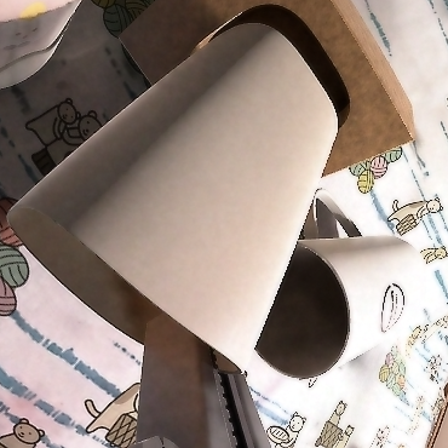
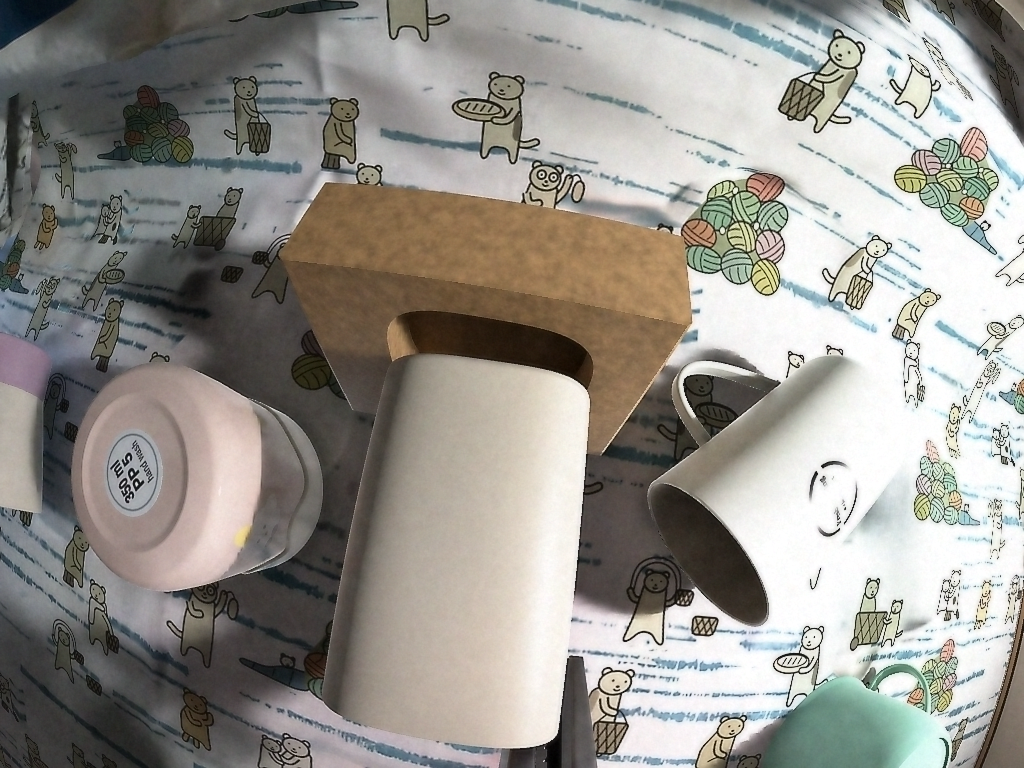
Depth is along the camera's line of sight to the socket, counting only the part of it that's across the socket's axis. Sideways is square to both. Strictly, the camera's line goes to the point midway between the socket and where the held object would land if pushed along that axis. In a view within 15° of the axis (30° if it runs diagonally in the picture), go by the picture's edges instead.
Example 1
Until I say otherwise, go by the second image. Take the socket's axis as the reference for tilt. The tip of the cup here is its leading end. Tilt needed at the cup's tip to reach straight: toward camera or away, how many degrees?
Away, 7°

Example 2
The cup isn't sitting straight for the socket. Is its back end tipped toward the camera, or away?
Away

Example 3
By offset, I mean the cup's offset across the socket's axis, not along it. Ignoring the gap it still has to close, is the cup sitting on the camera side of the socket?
No

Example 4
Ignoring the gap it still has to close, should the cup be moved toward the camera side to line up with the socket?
Yes

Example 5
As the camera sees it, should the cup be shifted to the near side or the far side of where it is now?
the near side

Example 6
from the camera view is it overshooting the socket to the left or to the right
to the right

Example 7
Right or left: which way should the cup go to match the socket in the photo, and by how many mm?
Left, 2 mm

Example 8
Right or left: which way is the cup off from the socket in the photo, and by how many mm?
Right, 2 mm

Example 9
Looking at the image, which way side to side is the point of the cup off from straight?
Left

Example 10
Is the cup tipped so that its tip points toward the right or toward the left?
Its tip points toward the left.
